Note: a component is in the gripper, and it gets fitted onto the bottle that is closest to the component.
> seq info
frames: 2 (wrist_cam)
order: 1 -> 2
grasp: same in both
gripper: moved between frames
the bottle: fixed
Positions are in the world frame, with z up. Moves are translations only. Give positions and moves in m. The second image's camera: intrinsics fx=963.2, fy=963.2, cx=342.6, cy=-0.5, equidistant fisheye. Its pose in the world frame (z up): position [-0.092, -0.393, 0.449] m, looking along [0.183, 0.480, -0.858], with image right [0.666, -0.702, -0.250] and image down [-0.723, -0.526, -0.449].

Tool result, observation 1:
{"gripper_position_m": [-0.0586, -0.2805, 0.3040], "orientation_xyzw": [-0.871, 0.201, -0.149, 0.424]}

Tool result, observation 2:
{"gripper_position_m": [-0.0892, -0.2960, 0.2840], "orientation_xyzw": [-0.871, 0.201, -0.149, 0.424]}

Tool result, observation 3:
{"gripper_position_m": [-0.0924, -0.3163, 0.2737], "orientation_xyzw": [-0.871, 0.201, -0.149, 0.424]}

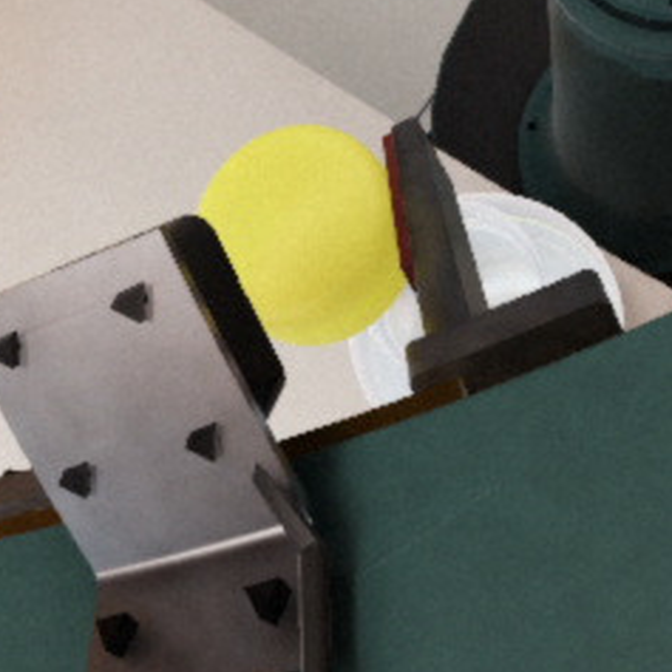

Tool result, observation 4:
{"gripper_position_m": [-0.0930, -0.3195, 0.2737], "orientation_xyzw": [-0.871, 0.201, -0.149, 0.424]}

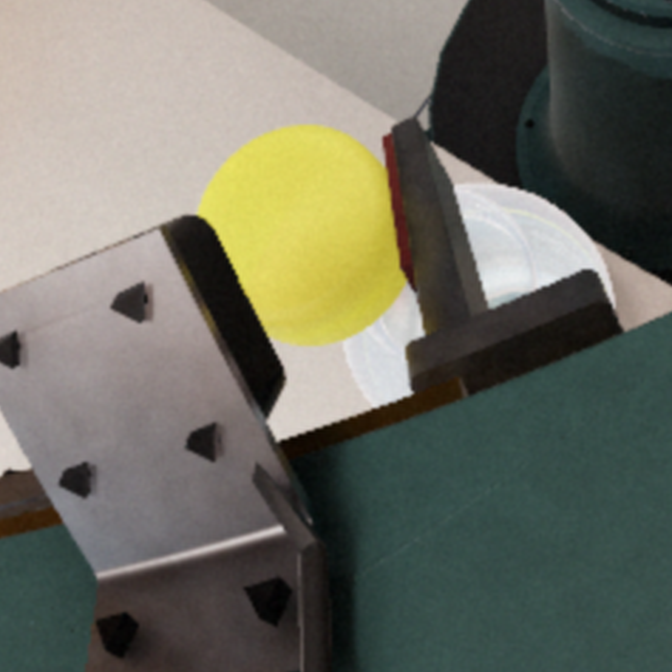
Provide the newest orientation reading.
[-0.871, 0.201, -0.149, 0.424]
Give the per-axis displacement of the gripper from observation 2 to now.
[-0.0038, -0.0235, -0.0103]
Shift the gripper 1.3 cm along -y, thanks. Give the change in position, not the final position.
[0.0000, -0.0130, 0.0000]
